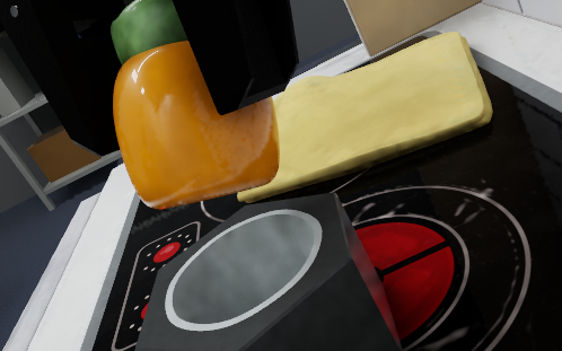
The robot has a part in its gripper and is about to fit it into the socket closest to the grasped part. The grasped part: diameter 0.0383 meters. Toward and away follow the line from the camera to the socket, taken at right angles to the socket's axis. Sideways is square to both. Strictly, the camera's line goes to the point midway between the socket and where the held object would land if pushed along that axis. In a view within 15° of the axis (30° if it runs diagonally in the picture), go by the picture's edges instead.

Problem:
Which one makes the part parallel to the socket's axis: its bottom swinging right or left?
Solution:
Right

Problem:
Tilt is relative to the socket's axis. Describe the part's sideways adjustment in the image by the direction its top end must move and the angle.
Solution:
Left, 21°

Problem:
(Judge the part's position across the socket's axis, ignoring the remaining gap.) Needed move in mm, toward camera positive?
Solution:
2 mm

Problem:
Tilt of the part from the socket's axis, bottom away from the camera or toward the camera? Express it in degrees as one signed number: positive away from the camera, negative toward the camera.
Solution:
-23
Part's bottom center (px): (211,199)
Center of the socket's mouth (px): (241,264)
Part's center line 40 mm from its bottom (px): (181,38)
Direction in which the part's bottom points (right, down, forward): [0.19, 0.98, -0.07]
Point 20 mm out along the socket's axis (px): (201,199)
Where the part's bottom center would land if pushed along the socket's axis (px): (246,256)
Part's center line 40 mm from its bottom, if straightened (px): (121,51)
